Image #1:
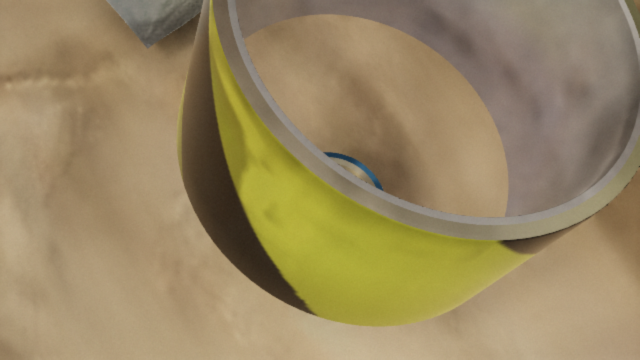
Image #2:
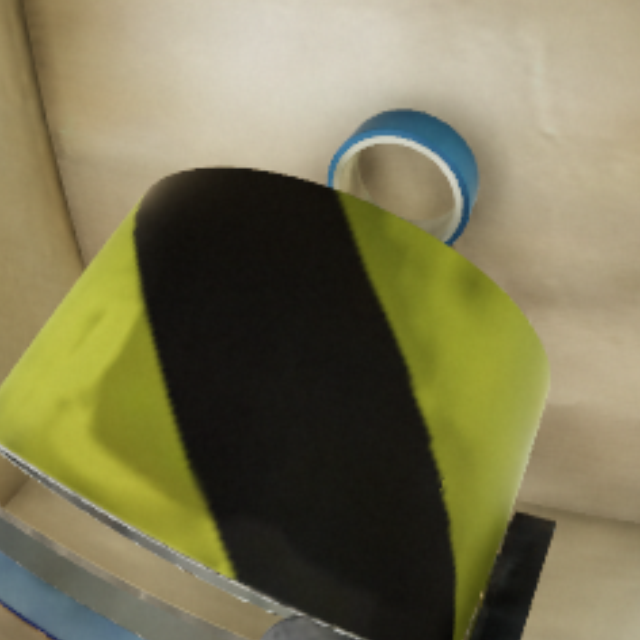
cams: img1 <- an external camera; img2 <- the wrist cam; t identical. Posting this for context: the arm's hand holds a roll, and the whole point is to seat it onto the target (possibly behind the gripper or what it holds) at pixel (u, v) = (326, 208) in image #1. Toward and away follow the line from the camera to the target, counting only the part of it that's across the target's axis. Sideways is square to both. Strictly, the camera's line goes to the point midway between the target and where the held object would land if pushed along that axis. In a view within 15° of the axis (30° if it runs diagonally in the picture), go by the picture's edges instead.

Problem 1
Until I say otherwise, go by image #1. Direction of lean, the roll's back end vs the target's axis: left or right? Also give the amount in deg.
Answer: Right, 15°
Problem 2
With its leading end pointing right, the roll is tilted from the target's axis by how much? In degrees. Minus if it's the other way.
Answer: -15
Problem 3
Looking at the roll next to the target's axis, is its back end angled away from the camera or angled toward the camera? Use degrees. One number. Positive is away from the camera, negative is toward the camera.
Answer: 7
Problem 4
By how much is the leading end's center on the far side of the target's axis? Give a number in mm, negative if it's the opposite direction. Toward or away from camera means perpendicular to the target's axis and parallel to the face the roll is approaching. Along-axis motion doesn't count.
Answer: 3.6
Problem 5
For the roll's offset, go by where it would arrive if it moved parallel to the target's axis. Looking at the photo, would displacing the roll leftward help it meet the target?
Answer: Yes
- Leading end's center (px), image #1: (359, 149)
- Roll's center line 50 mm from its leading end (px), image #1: (443, 24)
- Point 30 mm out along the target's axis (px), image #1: (326, 171)
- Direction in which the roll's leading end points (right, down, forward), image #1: [-0.27, 0.42, 0.87]
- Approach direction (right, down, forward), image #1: [0.00, 0.34, 0.94]
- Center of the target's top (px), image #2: (395, 197)
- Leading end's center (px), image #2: (328, 327)
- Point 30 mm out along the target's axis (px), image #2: (347, 275)
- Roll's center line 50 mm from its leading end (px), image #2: (204, 560)
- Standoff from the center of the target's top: 37.2 mm
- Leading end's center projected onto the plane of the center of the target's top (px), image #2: (389, 225)
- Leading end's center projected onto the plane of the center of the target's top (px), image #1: (352, 198)
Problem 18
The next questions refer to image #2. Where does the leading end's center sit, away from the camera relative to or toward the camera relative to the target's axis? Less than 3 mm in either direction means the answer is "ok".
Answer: Away
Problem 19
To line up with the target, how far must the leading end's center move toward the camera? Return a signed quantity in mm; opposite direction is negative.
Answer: 7.9
